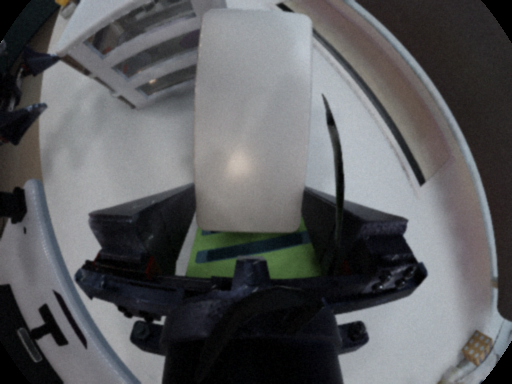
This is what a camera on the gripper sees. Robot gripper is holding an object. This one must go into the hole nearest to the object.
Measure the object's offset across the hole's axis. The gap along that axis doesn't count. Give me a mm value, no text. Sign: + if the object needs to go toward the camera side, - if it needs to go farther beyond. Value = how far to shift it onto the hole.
3.4
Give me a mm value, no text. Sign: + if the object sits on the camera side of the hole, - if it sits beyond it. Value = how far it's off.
-3.4
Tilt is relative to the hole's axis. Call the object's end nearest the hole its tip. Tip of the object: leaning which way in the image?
Left
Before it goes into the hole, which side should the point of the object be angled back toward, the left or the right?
It should be angled back toward the right.
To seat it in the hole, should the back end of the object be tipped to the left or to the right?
left
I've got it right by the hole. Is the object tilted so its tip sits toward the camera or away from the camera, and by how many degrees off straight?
Tip toward the camera, 9°
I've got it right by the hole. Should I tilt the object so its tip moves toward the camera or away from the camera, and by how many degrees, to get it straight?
Tip away from the camera, 9°
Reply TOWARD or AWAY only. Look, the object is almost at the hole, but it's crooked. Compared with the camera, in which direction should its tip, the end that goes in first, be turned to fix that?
AWAY
